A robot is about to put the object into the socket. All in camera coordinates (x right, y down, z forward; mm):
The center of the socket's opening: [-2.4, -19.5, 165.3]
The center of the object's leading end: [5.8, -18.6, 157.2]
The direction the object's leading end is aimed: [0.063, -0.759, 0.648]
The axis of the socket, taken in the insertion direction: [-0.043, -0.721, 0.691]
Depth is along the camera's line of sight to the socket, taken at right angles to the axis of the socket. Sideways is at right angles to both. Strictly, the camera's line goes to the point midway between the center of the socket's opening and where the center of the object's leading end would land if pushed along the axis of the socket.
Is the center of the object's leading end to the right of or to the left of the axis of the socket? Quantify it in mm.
8.3 mm right
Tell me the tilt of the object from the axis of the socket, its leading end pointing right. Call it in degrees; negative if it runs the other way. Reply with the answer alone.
+6
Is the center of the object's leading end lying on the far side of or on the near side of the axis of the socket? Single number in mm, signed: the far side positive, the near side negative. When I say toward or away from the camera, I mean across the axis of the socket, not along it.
-4.6
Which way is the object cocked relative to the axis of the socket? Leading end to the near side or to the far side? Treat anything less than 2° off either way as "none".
Near side
